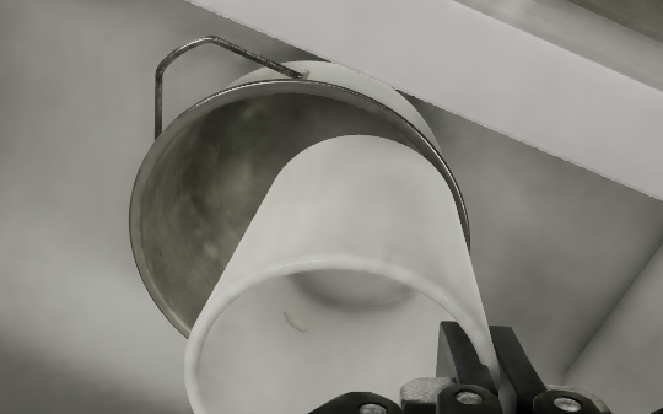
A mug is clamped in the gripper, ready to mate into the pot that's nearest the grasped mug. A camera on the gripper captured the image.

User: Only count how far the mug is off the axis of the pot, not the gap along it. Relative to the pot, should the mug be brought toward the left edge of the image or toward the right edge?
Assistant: It should be brought toward the left edge.
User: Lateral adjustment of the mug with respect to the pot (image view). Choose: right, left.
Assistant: Left
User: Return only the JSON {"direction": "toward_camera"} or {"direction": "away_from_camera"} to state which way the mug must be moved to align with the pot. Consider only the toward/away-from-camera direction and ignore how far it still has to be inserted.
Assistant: {"direction": "away_from_camera"}
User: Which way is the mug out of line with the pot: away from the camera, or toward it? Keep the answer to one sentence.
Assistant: It is out of line toward the camera.
